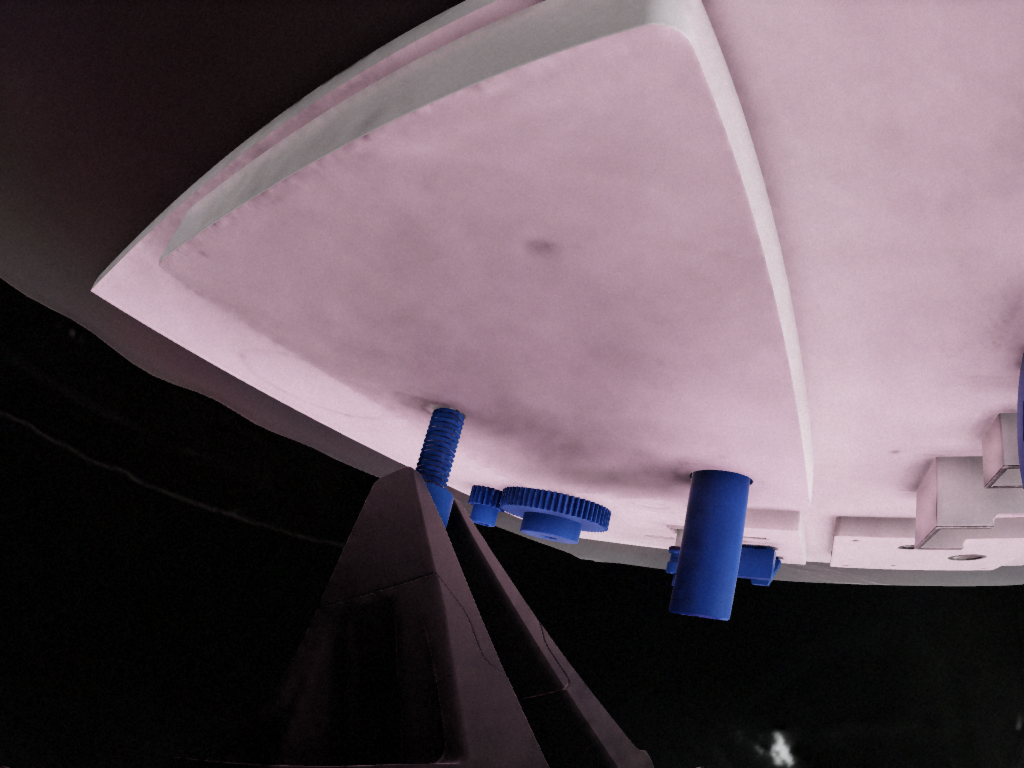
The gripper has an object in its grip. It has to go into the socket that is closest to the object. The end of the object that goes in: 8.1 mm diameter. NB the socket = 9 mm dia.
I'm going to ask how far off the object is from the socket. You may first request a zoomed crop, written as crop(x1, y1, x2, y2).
crop(390, 380, 530, 520)
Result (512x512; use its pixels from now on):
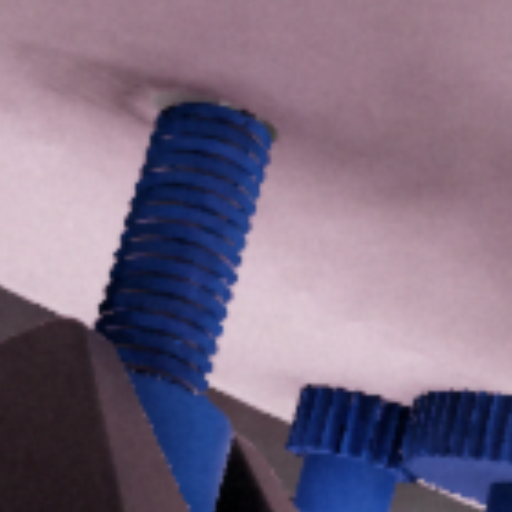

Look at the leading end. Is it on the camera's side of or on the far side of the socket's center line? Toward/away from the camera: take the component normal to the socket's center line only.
camera's side

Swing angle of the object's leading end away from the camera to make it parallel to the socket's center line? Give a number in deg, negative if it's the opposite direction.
-11

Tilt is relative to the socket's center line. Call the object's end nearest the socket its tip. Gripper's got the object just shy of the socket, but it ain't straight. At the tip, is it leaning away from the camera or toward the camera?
Away

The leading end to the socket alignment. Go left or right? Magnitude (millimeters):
0.3 mm left
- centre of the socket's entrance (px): [214, 120]
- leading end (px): [214, 131]
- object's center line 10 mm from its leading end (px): [177, 262]
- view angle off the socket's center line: 74 deg
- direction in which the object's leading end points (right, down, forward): [0.19, -0.83, 0.53]
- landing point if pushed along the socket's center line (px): [221, 110]
